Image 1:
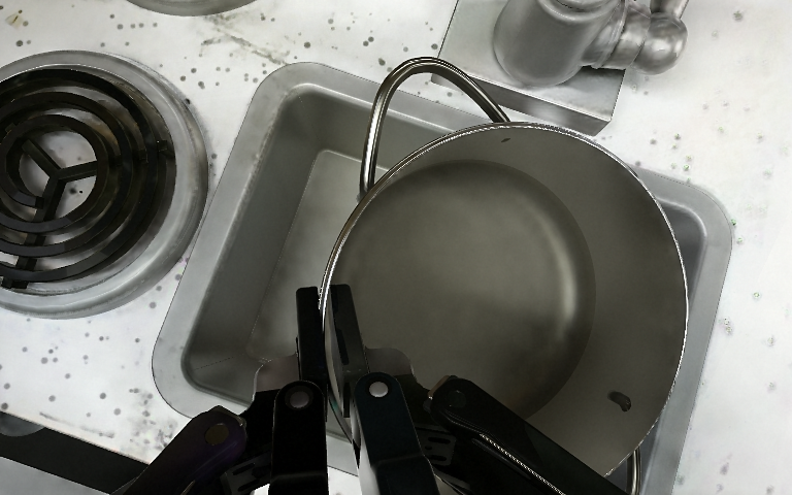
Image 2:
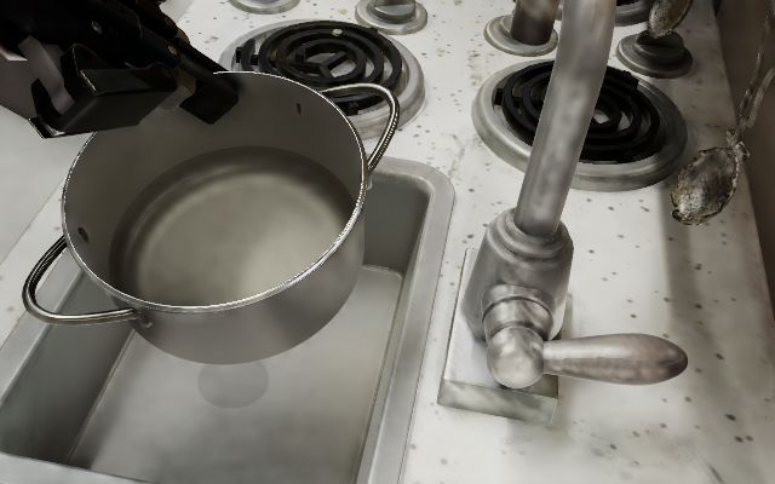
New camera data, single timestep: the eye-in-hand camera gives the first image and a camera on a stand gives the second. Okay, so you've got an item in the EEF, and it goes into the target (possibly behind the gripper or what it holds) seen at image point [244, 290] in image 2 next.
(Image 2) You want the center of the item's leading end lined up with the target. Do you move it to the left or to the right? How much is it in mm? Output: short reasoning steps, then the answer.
Leading end at (242, 262), target at (244, 290)
Gap along the axis ≈ 19.4 mm
Pushed straight in, it lands at (243, 290)
Its miss has a component of 1.4 px to the left
Scale that way ≈ 2.08 px/mm
Offset = 1.4 / 2.08 = 0.7 mm
=> right, 0.7 mm
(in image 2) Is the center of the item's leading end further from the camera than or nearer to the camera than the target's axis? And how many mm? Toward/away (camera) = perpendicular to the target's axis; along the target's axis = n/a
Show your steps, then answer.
Leading end at (242, 262), target at (244, 290)
Gap along the axis ≈ 19.4 mm
Pushed straight in, it lands at (243, 290)
Its miss has a component of 0.8 px nearer to the camera
Scale that way ≈ 1.45 px/mm
Offset = 0.8 / 1.45 = 0.6 mm
=> nearer, 0.6 mm
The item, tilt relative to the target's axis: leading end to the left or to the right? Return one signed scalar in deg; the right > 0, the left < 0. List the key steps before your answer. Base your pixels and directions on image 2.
Leading end at (242, 262)
50 mm back along its center line: (219, 196)
If it were straight, that would be at (239, 178)
The difference has a component of 19.6 px to the left
At about 2.34 px/mm, that's 19.6 / 2.34 = 8.4 mm
Its rear end leans asin(8.4 / 50) = 10° that way, so its leading end points to the right
=> 10
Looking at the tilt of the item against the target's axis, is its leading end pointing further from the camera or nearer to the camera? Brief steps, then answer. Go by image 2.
If it were straight, the item would be seen about 47° from end-on
It's seen about 36° from end-on
Its rear end leans 47 - 36 = 11° nearer to the camera, so its leading end points further from the camera
=> further
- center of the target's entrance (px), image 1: (450, 295)
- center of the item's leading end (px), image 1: (457, 295)
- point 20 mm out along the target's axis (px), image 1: (456, 293)
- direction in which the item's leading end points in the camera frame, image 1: [-0.21, -0.05, 0.98]
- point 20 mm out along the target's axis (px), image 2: (243, 260)
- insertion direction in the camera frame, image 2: [-0.08, 0.74, 0.66]
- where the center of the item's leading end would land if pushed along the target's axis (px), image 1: (451, 296)
